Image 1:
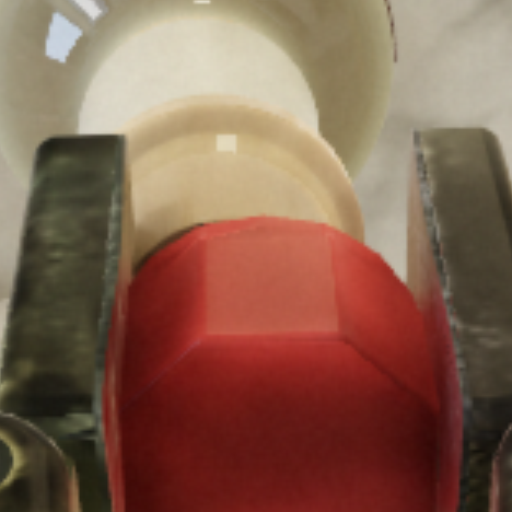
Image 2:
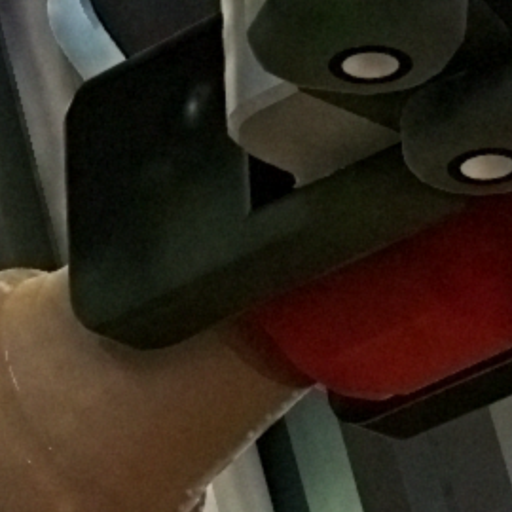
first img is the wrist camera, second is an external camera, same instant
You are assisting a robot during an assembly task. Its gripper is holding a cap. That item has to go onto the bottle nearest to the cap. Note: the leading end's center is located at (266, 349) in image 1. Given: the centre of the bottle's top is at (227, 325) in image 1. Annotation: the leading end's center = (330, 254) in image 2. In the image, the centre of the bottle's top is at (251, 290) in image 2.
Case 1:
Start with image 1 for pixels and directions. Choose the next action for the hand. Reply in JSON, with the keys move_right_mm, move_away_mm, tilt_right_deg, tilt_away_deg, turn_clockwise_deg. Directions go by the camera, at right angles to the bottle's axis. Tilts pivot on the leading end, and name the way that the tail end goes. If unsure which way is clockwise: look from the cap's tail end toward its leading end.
{"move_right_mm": -2.6, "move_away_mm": 0.0, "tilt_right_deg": 5, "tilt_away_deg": -13, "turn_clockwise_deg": 0}
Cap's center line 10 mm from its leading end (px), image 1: (270, 430)
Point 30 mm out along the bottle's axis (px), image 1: (254, 492)
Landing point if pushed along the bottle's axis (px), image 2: (272, 296)
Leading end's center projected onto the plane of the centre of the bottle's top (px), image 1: (260, 319)
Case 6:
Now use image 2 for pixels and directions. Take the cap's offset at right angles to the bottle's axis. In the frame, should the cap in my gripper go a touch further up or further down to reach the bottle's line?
up
